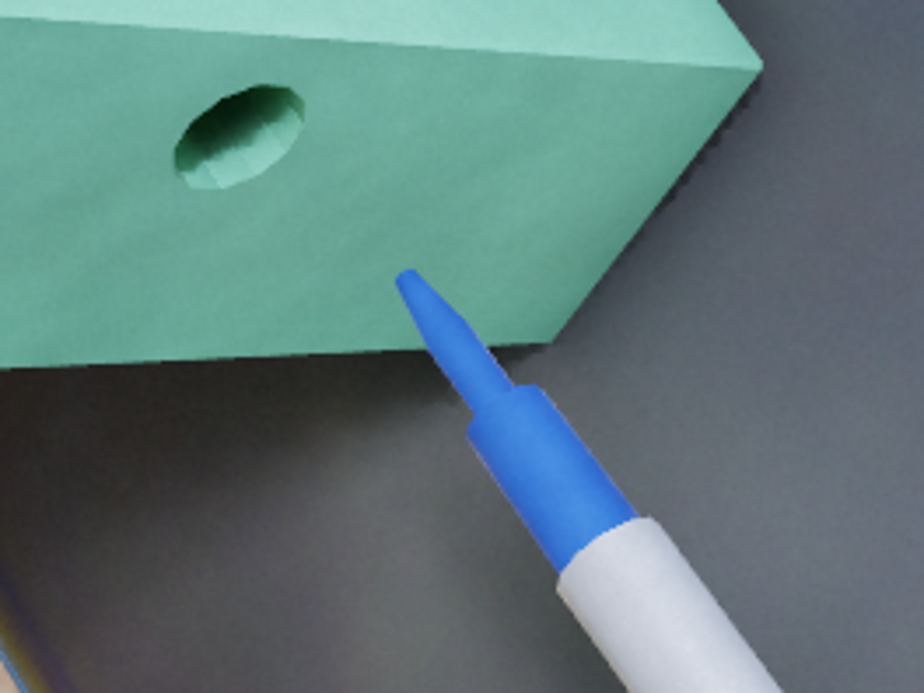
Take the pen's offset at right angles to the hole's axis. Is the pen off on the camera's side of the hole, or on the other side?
the other side

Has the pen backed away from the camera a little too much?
Yes

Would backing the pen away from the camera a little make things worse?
Yes

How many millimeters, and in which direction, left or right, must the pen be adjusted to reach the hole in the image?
2.8 mm, left

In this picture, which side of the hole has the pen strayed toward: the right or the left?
It has strayed toward the right.
